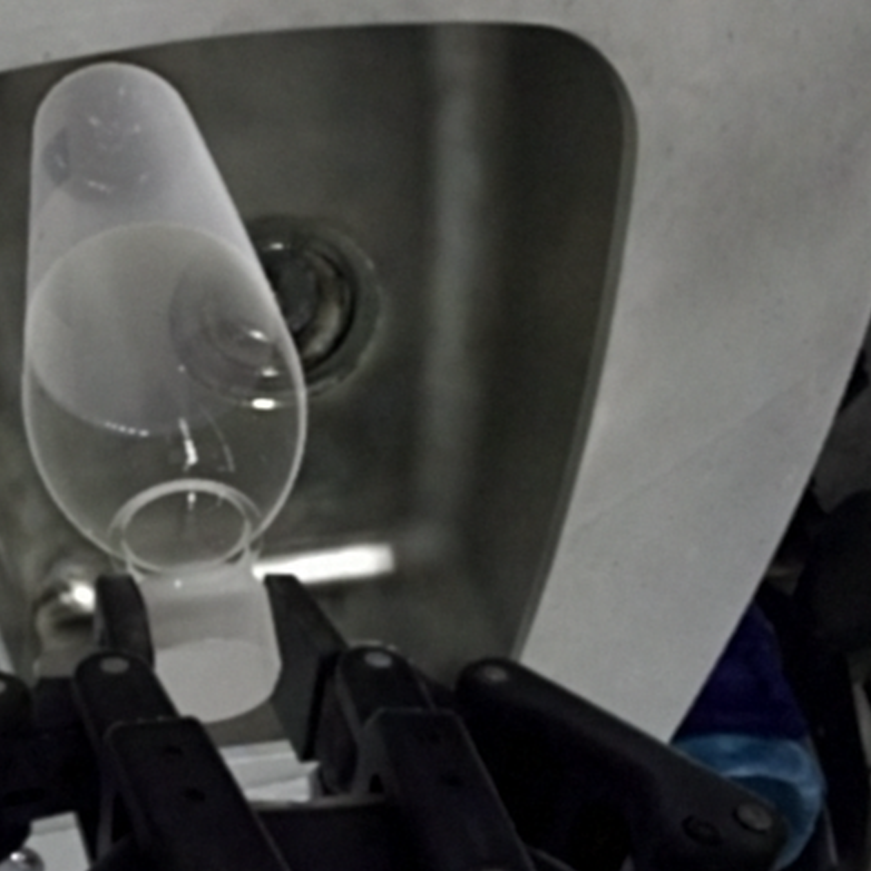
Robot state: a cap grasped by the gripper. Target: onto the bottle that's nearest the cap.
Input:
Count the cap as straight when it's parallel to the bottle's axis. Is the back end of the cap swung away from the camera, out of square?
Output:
Yes
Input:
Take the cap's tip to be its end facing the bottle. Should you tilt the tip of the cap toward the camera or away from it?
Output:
away
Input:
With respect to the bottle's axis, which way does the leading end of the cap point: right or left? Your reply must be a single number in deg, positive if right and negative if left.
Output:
0
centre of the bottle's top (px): [186, 545]
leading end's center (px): [194, 609]
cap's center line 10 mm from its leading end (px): [200, 651]
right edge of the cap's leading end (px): [268, 598]
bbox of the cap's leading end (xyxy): [121, 561, 268, 651]
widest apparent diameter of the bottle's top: 156 px
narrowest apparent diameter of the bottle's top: 110 px
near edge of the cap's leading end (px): [188, 562]
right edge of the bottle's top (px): [264, 534]
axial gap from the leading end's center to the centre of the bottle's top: 17.7 mm
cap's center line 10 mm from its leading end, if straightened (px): [200, 649]
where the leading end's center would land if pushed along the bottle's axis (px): [186, 546]
